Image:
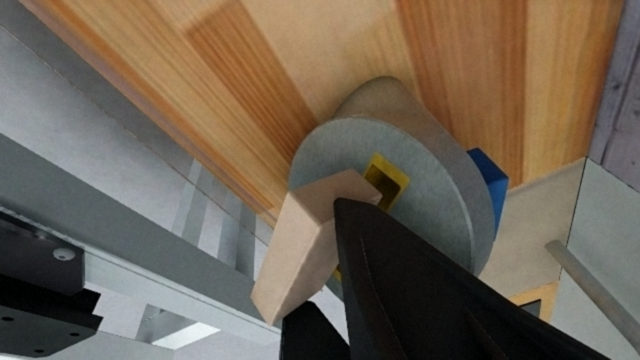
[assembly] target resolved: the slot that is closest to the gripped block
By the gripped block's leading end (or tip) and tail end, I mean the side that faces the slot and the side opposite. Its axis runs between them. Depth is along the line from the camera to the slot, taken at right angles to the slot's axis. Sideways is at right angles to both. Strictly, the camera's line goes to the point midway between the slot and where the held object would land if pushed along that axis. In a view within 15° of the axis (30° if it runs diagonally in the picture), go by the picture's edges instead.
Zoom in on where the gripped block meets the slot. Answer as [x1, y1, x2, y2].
[230, 70, 460, 300]
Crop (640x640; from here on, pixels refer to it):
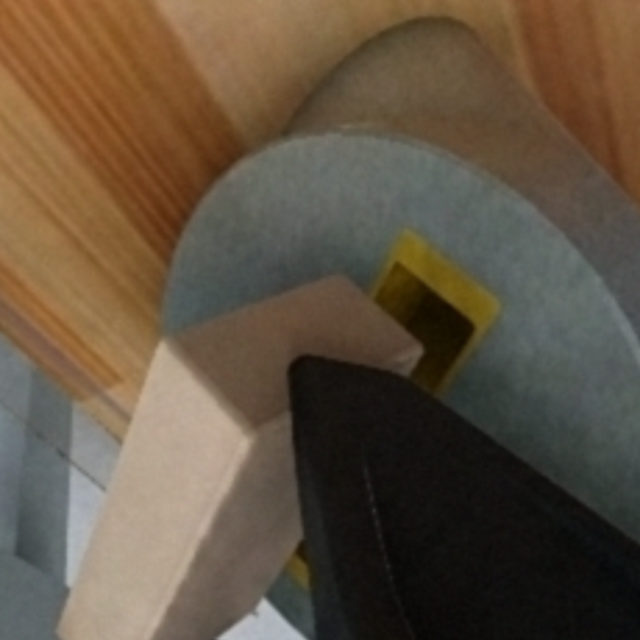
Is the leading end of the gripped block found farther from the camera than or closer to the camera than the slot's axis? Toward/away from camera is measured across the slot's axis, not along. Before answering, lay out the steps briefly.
Leading end at [294, 464], slot at [349, 435]
Gap along the axis ≈ 17.3 mm
Pushed straight in, it lands at [369, 420]
Its miss has a component of 24.8 px closer to the camera
Scale that way ≈ 4.6 px/mm
Offset = 24.8 / 4.6 = 5.4 mm
Answer: Closer
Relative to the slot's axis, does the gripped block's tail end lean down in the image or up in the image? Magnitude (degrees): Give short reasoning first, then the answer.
Leading end at [294, 464]
20 mm back along its center line: [184, 529]
If it were straight, that would be at [184, 528]
The difference has a component of 0.7 px down in the image
At about 8.52 px/mm, that's 0.7 / 8.52 = 0.1 mm
Its tail end leans asin(0.1 / 20) = 0° that way
Answer: 0°
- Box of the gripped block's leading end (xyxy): [202, 269, 432, 610]
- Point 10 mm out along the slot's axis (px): [308, 459]
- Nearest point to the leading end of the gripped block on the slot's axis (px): [274, 479]
